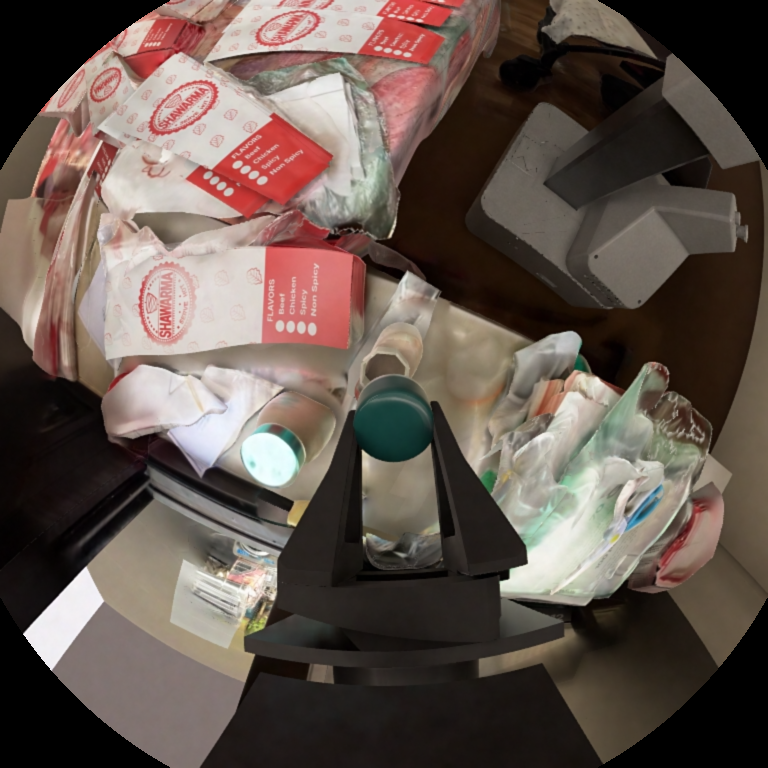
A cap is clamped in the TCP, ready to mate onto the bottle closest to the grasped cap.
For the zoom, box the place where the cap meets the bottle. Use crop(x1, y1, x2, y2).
crop(300, 320, 450, 470)
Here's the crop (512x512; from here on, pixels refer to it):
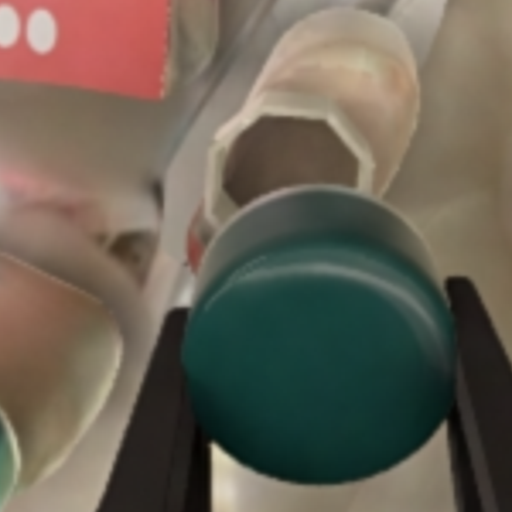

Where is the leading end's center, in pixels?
(318, 301)

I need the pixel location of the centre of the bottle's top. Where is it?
(287, 190)

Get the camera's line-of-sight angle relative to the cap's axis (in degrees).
25

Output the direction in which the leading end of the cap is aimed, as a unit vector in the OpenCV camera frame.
[0.00, -0.35, 0.94]

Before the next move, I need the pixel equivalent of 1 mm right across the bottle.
5.9

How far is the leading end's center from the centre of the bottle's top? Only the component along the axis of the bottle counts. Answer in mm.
Can't tell exactly when looking along the axis: roughly 14 to 33 mm. A side view would settle it.

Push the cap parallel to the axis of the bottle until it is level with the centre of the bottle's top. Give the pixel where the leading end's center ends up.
(319, 243)

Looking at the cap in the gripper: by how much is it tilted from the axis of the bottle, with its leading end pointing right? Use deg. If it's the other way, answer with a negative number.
-2

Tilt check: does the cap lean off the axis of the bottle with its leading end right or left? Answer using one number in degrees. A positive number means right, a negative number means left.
-2

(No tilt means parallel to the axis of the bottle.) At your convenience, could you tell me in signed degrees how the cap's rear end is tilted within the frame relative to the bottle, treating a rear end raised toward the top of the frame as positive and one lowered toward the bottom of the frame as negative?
-5°

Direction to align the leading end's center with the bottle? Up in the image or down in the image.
Up

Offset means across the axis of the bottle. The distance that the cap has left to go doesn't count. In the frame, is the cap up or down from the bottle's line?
It's down from the line in the frame.

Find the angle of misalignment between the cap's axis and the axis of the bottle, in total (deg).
6
